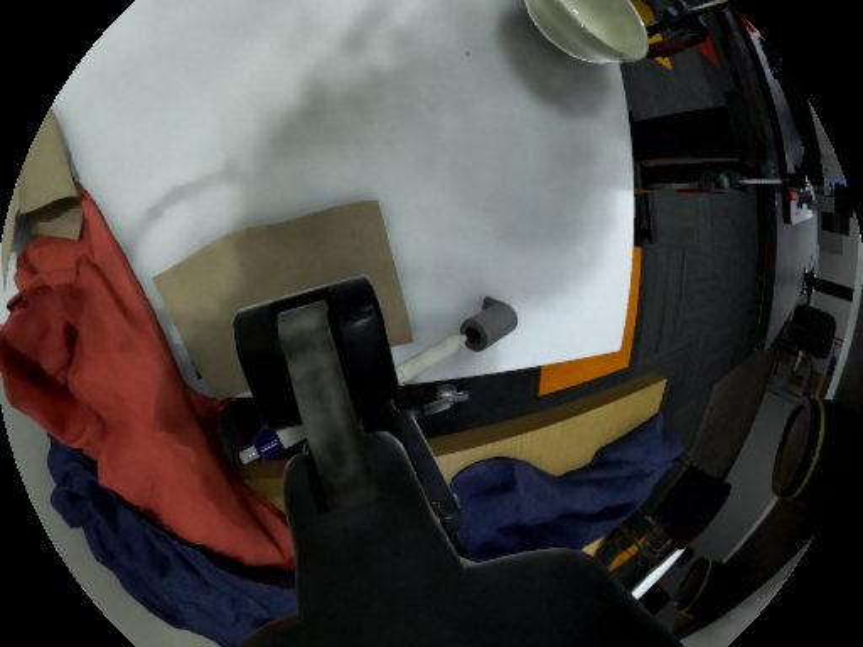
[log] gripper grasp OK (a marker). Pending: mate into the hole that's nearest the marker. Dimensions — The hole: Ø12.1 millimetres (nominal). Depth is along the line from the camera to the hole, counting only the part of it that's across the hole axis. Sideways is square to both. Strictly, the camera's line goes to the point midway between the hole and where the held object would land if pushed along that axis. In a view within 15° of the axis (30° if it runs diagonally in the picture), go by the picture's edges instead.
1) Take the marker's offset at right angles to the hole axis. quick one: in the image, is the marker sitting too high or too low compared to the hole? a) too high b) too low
a
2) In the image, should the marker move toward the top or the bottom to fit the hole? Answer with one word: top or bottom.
bottom
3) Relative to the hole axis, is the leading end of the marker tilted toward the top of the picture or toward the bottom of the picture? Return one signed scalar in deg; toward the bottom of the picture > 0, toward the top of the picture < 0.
-1
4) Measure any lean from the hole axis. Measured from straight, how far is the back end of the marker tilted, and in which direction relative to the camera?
4°, away from the camera
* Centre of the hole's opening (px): [473, 335]
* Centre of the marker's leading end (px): [465, 337]
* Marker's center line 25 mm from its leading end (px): [436, 353]
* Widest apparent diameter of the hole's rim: 19 px
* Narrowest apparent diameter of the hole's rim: 13 px
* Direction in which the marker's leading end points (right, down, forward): [0.74, -0.36, 0.57]
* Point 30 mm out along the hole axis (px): [440, 354]
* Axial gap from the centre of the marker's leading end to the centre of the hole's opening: 4.3 mm
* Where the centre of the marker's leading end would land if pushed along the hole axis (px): [469, 334]
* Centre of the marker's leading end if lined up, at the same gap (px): [468, 338]
